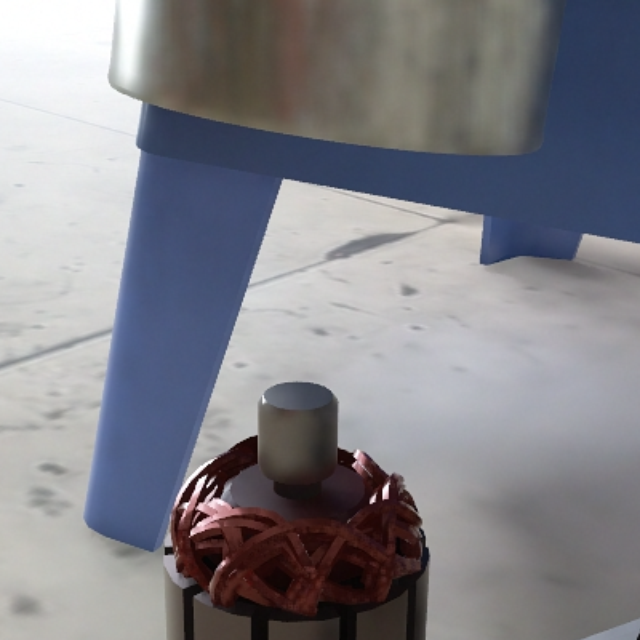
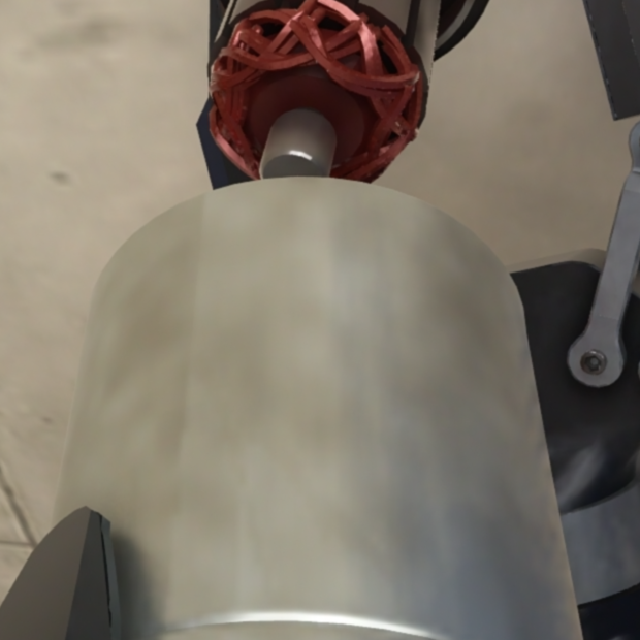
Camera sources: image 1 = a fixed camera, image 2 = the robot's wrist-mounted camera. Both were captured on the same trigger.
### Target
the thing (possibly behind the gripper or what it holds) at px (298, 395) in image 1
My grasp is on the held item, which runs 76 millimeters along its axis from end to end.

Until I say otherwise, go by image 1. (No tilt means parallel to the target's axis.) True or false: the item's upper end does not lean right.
false

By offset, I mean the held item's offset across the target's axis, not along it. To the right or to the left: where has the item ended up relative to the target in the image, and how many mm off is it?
To the right, 4 mm

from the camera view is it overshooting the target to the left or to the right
to the right

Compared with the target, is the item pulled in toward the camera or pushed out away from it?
Pushed out

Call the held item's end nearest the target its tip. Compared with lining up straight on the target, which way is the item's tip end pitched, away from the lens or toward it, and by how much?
Toward the lens, 5.6°
